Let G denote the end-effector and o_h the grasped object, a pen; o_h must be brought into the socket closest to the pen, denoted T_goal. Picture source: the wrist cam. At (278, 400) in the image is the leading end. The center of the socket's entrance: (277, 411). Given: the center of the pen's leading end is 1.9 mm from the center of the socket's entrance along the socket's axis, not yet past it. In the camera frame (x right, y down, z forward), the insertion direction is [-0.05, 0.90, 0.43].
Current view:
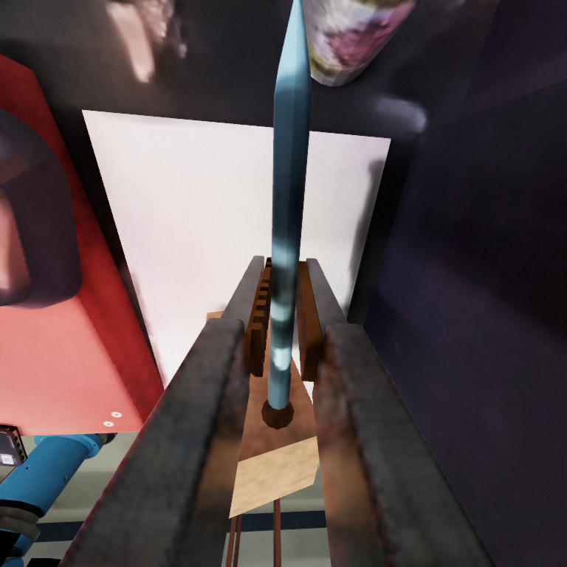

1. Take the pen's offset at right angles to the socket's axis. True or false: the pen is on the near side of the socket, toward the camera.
False

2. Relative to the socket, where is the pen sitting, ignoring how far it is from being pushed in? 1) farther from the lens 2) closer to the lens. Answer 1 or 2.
1

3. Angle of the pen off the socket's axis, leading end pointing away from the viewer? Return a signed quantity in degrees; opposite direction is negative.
-1

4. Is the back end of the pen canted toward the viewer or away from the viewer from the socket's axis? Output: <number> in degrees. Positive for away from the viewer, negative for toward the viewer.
1

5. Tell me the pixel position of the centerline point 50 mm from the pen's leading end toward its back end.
(282, 321)

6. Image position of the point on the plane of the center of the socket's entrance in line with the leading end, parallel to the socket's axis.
(278, 402)

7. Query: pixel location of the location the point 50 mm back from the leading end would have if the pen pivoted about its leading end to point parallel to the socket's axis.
(283, 322)

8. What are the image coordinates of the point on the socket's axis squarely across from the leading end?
(277, 408)

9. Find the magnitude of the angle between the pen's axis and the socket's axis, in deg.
1°
